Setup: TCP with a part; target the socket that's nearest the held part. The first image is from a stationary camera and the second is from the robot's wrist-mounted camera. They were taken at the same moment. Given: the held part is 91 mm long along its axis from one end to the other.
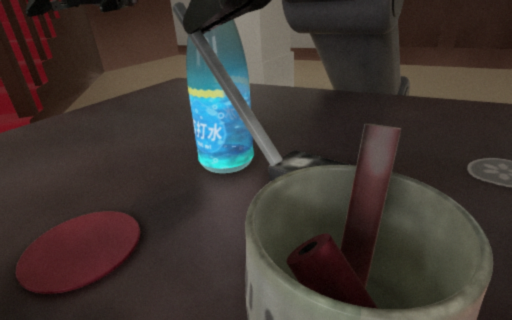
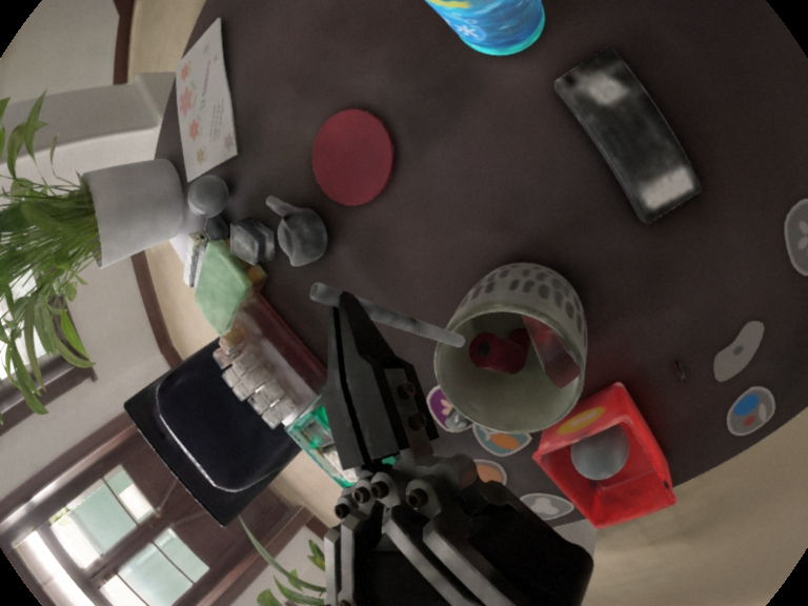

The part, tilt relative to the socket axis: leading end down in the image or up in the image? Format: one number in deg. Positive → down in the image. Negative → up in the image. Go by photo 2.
0
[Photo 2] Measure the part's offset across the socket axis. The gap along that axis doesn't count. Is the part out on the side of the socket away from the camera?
No
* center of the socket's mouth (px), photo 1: [307, 248]
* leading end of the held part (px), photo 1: [277, 163]
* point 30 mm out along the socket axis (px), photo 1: [272, 192]
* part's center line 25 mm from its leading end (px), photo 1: [249, 119]
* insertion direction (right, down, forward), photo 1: [0.54, 0.84, -0.05]
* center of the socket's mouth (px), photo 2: [483, 349]
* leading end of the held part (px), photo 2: [460, 341]
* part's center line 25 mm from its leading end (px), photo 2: [431, 331]
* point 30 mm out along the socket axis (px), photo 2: [457, 341]
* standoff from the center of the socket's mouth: 40.2 mm
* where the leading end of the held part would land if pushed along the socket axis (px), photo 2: [495, 353]
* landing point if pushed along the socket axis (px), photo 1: [324, 236]
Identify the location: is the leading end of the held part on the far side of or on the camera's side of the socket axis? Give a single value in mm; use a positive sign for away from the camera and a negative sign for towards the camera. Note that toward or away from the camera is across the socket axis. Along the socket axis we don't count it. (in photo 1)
1.5
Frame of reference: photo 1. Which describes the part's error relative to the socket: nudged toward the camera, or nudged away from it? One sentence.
It's nudged away from the camera.
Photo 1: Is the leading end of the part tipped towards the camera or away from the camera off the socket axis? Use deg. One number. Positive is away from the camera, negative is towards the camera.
0
